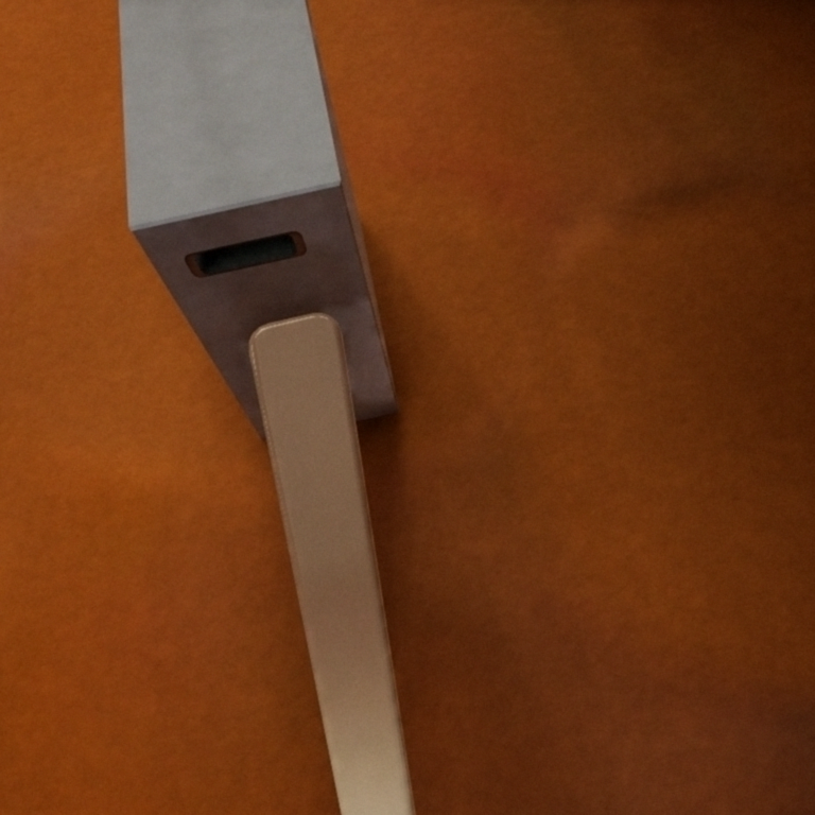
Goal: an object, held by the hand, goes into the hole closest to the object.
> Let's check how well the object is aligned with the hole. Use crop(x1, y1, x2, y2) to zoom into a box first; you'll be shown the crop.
crop(10, 170, 490, 650)
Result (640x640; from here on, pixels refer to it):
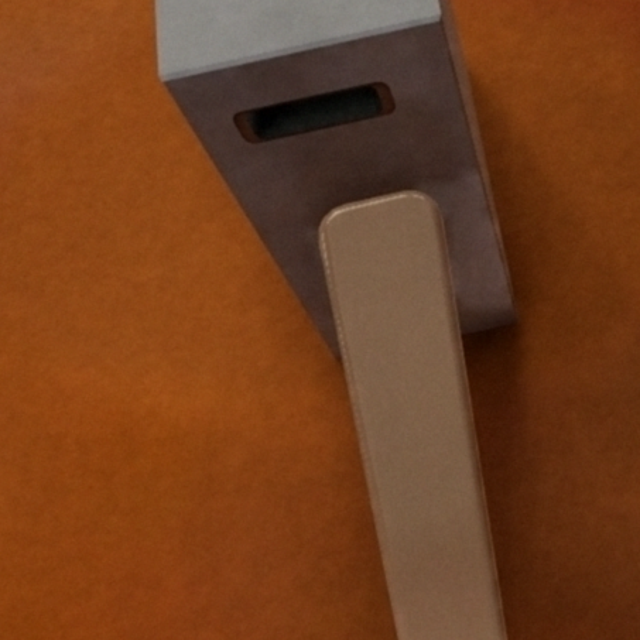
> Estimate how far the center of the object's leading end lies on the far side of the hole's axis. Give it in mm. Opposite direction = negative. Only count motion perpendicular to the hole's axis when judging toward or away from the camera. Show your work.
Leading end at (376, 202), hole at (315, 113)
Gap along the axis ≈ 11.4 mm
Pushed straight in, it lands at (362, 109)
Its miss has a component of 1.0 px away from the camera
Scale that way ≈ 6.41 px/mm
Offset = 1.0 / 6.41 = 0.2 mm
So: 0.2
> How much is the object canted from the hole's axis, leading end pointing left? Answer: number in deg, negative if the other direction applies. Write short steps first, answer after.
Leading end at (376, 202)
30 mm back along its center line: (429, 503)
If it were straight, that would be at (420, 498)
The difference has a component of 8.9 px right
At about 11.94 px/mm, that's 8.9 / 11.94 = 0.7 mm
Its back end leans asin(0.7 / 30) = 1° that way, so its leading end points left
So: 1
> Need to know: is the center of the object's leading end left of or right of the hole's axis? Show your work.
Leading end at (376, 202), hole at (315, 113)
Gap along the axis ≈ 11.4 mm
Pushed straight in, it lands at (362, 109)
Its miss has a component of 47.1 px right
Scale that way ≈ 10.11 px/mm
Offset = 47.1 / 10.11 = 4.7 mm
So: right
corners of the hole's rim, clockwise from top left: (243, 113), (375, 85), (385, 112), (257, 140)
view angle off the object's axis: 59°
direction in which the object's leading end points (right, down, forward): [-0.21, -0.89, 0.40]
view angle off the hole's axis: 51°
